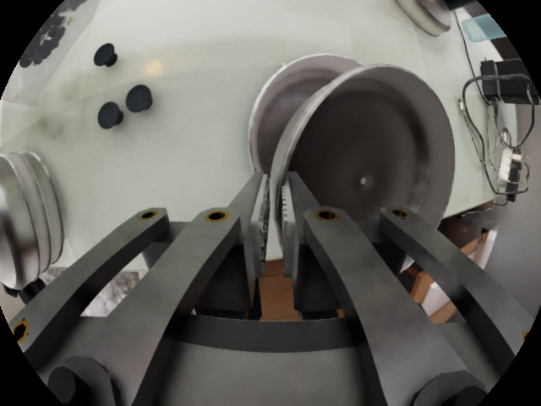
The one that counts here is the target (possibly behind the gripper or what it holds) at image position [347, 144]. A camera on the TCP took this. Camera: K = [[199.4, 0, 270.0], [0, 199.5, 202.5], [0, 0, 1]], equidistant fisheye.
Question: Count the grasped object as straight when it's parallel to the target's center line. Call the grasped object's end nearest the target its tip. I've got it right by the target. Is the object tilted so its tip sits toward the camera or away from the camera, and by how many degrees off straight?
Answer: Tip toward the camera, 2°

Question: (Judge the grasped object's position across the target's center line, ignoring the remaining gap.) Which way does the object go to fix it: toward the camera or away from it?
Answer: Toward the camera, 7.7 mm.

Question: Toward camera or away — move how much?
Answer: 7.7 mm toward the camera.

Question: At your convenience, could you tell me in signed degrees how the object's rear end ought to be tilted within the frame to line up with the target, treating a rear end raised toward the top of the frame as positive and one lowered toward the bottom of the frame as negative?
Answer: +6°

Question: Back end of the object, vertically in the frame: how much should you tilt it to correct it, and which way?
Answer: 6°, up

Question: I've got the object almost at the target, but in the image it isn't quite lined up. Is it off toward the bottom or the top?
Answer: bottom

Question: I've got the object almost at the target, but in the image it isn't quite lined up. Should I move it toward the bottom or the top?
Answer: top
